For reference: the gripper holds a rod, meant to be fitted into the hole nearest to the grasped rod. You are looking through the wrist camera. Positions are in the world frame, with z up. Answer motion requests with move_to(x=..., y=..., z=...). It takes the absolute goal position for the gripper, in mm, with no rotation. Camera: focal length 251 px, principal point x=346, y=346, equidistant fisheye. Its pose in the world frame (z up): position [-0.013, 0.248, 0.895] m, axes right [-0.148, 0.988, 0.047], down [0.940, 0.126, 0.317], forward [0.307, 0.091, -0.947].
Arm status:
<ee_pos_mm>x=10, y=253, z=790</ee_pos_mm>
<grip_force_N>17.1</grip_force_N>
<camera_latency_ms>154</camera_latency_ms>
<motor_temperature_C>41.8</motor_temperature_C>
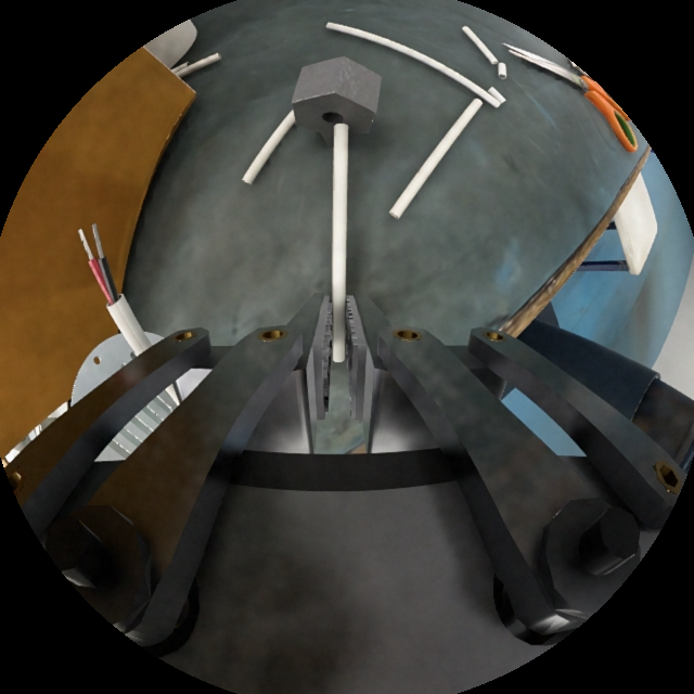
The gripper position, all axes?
x=10, y=253, z=790

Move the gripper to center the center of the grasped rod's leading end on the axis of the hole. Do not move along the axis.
move_to(x=10, y=249, z=793)
